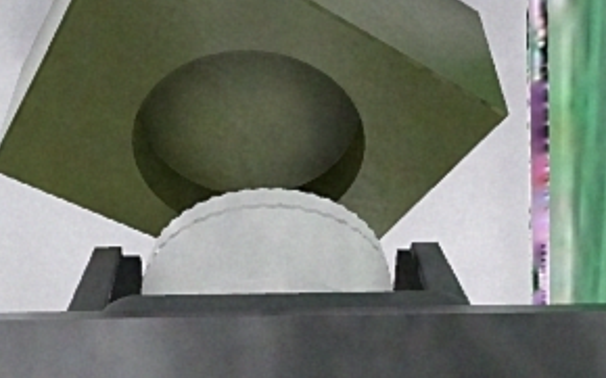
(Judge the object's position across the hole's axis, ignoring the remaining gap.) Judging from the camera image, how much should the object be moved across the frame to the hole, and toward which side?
3 mm toward the left
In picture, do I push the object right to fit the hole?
No
